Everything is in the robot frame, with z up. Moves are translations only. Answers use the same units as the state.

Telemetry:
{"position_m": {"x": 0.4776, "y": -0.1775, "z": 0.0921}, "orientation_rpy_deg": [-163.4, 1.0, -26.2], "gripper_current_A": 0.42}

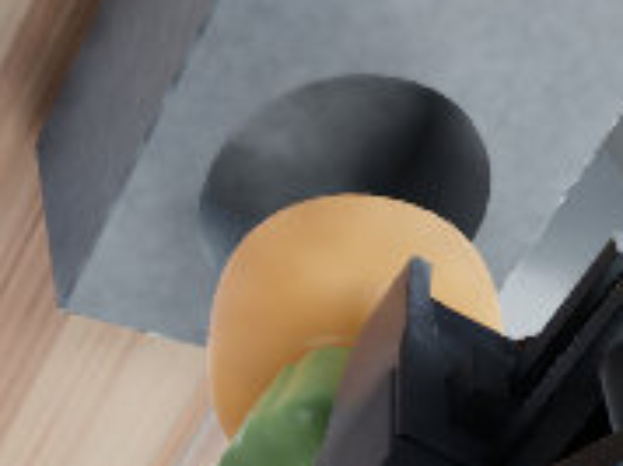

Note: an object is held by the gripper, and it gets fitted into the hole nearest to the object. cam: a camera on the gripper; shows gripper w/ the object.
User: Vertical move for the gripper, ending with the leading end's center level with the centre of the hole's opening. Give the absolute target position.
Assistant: {"x": 0.4776, "y": -0.1775, "z": 0.0699}
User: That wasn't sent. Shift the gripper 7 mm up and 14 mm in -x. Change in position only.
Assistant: {"x": -0.0140, "y": 0.0000, "z": 0.0070}
